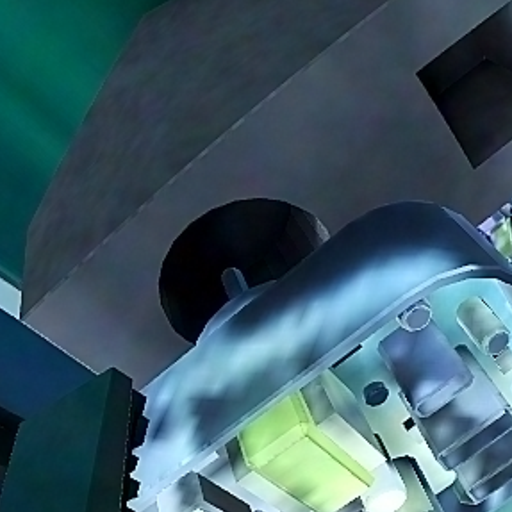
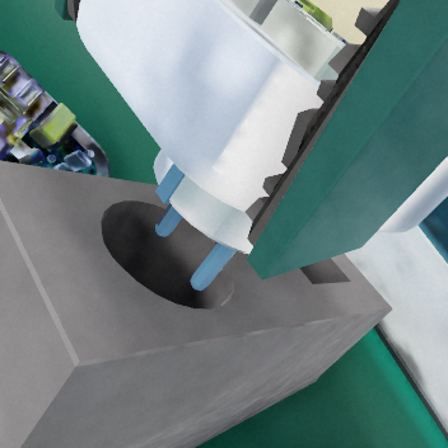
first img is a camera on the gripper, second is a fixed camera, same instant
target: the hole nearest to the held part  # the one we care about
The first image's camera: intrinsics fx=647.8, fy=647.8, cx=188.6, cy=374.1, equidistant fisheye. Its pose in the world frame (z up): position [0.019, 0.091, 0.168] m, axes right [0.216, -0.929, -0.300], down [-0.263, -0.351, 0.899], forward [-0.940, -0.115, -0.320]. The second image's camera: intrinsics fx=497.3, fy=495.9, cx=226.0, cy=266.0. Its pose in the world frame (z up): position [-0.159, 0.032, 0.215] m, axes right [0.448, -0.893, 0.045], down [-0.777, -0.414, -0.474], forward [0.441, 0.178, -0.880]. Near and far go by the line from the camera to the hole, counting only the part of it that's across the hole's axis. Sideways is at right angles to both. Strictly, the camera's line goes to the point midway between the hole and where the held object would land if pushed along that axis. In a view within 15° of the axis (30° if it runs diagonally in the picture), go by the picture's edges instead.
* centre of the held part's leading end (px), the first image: (256, 298)
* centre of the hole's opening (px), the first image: (249, 280)
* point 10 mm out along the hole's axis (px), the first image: (260, 306)
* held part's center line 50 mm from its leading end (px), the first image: (330, 466)
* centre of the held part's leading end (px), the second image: (177, 259)
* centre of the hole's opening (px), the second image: (171, 251)
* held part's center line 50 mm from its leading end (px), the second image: (298, 95)
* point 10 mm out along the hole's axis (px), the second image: (191, 224)
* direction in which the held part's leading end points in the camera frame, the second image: [-0.56, 0.68, 0.47]
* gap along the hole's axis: 1.1 mm
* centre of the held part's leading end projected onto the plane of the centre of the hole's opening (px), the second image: (174, 262)
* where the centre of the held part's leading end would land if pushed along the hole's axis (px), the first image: (255, 295)

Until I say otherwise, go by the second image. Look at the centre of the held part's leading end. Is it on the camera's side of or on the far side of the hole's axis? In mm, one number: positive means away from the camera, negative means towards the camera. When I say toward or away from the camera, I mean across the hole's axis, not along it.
-3.6

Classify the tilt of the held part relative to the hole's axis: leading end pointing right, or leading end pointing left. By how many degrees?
left, 0.4 degrees
